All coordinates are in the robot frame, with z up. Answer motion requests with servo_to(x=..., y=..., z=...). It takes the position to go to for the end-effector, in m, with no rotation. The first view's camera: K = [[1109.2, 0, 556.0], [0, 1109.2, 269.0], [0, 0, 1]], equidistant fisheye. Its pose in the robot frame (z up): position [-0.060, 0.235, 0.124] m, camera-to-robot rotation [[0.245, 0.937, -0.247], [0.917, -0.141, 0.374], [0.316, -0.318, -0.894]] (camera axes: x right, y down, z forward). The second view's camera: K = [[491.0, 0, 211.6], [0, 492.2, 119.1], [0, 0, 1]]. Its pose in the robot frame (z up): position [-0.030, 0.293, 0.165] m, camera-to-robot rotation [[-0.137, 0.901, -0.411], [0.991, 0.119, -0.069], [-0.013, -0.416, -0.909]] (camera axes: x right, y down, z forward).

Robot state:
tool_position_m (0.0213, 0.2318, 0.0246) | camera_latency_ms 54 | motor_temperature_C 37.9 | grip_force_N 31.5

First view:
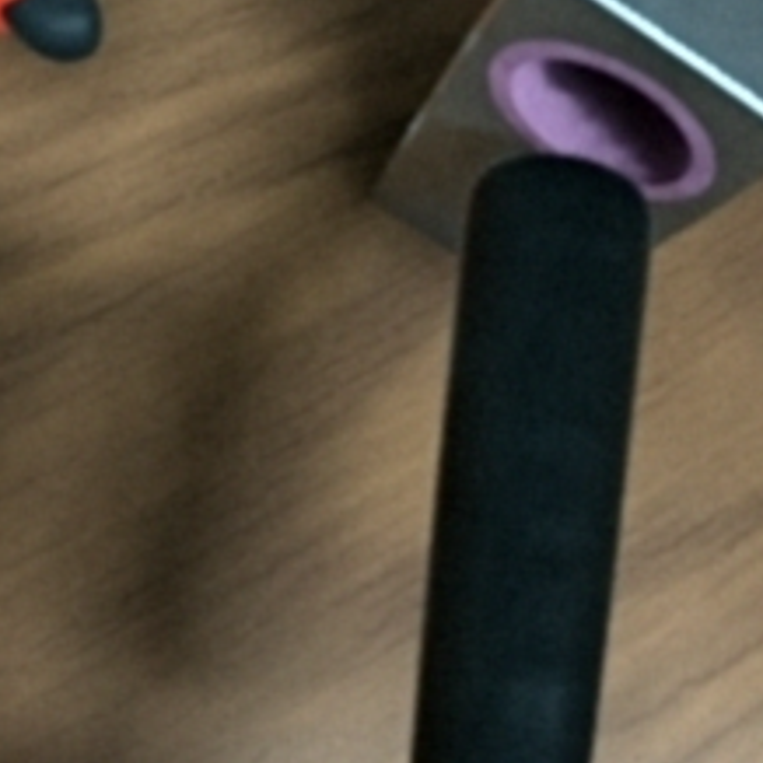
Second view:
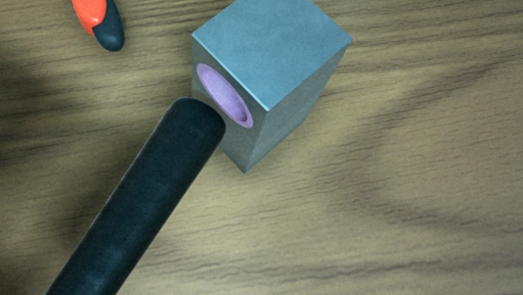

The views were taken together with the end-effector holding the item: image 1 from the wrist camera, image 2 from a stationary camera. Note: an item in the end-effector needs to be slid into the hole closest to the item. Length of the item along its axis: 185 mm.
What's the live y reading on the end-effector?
0.2318
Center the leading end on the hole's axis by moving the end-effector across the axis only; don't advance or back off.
servo_to(x=0.0217, y=0.2322, z=0.0252)
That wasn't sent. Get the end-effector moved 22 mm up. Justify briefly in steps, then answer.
Now at (0.0213, 0.2318, 0.0246)
Move by (0.0000, 0.0000, 0.0220)
x: 0.0213 + 0.0000 = 0.0213
y: 0.2318 + 0.0000 = 0.2318
z: 0.0246 + 0.0220 = 0.0466
Answer: servo_to(x=0.0213, y=0.2318, z=0.0466)
